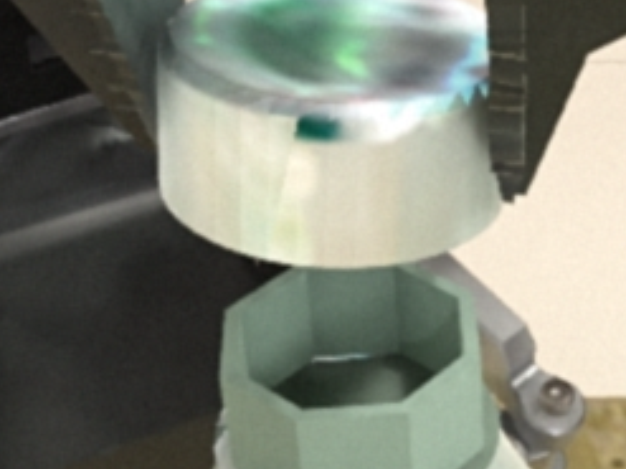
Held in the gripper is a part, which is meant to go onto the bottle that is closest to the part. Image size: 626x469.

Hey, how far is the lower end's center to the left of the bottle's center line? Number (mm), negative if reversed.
0.3
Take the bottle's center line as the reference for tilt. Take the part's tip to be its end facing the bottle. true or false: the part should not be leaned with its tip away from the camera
false
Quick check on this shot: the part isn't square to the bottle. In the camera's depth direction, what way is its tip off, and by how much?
Toward the camera, 6°
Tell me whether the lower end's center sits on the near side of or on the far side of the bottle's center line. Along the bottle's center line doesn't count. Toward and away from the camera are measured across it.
far side
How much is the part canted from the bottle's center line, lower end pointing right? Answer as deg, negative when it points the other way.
-6
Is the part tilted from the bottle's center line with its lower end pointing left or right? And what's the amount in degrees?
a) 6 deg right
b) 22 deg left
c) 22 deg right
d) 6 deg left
d
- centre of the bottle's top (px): [350, 332]
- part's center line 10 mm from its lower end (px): [339, 81]
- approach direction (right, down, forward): [-0.01, 0.83, 0.55]
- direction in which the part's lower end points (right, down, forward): [-0.10, 0.89, 0.45]
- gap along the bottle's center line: 16.0 mm
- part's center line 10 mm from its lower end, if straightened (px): [326, 87]
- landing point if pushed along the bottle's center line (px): [347, 328]
